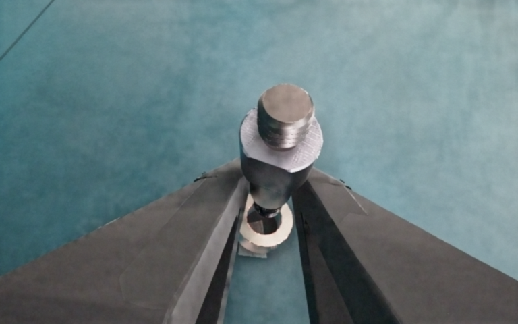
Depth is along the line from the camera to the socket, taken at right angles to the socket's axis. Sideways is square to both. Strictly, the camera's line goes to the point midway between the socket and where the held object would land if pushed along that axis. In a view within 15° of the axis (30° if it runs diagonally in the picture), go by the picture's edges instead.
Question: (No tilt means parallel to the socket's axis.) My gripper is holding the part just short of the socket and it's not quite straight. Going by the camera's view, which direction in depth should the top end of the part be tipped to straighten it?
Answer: Away from the camera

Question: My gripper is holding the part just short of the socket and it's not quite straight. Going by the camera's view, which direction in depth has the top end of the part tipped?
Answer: Toward the camera

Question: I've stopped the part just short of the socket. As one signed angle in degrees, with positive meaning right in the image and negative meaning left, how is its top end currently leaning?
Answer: -3°

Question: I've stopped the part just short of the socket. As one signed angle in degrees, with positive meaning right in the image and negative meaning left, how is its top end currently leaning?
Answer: -3°

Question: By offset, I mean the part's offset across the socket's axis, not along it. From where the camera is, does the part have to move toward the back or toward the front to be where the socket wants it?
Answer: front
